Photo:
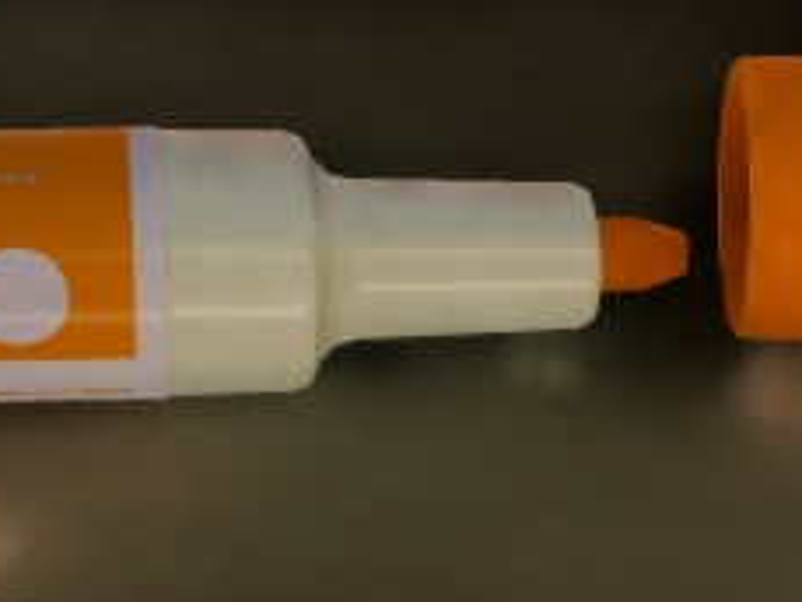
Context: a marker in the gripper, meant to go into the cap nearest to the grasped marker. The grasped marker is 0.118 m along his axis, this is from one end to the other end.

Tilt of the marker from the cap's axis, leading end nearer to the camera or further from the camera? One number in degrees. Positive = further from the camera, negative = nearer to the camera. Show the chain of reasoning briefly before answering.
If it were straight, the marker would be seen about 84° from end-on
It's seen about 75° from end-on
Its back end leans 84 - 75 = 9° nearer to the camera, so its leading end points further from the camera
Answer: 9
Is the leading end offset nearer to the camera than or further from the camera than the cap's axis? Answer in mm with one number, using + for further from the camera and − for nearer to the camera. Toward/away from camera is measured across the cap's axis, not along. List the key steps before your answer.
Leading end at (685, 253), cap at (734, 197)
Gap along the axis ≈ 3.0 mm
Pushed straight in, it lands at (732, 253)
Its miss has a component of 1.3 px further from the camera
Scale that way ≈ 1.96 px/mm
Offset = 1.3 / 1.96 = 0.7 mm
Answer: 0.7
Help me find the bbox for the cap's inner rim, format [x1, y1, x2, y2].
[721, 89, 748, 305]
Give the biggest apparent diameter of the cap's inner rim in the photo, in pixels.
216
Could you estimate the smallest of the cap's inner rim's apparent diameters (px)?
28
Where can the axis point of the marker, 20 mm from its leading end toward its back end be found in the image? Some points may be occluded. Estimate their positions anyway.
(375, 264)
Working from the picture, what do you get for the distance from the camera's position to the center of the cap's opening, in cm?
15.4 cm
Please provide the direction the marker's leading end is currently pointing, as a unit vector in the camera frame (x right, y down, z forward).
[1.00, -0.03, 0.02]
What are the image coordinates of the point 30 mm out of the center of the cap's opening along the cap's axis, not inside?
(265, 191)
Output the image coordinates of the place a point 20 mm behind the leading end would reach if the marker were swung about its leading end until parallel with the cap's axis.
(372, 248)
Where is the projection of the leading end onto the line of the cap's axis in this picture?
(686, 196)
